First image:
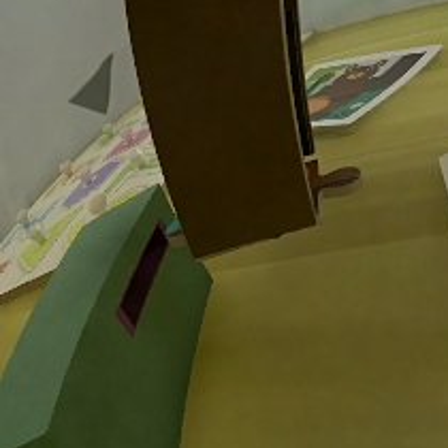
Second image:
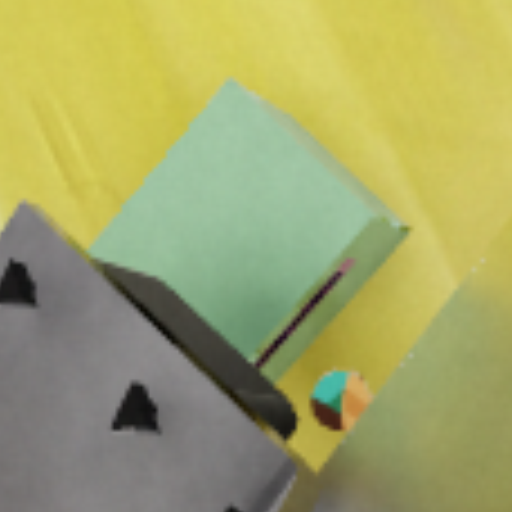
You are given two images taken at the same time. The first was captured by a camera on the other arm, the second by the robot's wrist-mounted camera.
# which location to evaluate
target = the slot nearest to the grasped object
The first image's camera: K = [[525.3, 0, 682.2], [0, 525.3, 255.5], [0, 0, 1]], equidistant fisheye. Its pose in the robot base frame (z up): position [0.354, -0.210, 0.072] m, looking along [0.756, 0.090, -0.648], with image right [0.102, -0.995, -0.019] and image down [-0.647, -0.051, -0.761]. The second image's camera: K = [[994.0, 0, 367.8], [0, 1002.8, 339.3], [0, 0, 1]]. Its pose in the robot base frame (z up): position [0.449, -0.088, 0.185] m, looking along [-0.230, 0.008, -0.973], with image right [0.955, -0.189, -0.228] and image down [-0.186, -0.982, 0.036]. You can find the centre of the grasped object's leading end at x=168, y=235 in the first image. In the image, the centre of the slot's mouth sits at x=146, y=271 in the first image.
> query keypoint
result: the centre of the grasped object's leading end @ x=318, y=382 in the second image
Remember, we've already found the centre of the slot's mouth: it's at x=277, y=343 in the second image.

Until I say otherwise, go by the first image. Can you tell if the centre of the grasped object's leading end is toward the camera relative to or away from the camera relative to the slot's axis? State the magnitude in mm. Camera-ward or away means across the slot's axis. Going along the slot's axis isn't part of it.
Toward, 1 mm

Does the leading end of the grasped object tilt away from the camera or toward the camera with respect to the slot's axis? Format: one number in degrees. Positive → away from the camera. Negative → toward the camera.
-8

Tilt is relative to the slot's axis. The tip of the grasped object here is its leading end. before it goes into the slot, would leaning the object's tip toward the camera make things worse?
yes

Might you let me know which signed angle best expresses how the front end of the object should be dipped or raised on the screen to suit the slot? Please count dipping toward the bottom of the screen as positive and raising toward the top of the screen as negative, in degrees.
+6°
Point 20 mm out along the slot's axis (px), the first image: x=207, y=240
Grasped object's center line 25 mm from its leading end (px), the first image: x=260, y=205
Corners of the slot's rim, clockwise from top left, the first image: x=158, y=224, x=168, y=243, x=134, y=327, x=119, y=306
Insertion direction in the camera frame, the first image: [-0.87, 0.34, -0.37]
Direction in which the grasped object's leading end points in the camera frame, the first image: [-0.81, 0.26, -0.52]
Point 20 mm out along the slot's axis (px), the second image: x=361, y=425
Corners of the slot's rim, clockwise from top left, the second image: x=336, y=271, x=344, y=272, x=223, y=410, x=210, y=413
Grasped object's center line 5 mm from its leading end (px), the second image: x=342, y=401
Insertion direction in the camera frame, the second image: [-0.71, -0.69, 0.14]
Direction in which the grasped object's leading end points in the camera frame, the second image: [-0.80, -0.60, 0.00]
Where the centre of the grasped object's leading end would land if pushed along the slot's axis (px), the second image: x=273, y=338
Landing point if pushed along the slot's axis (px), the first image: x=137, y=251
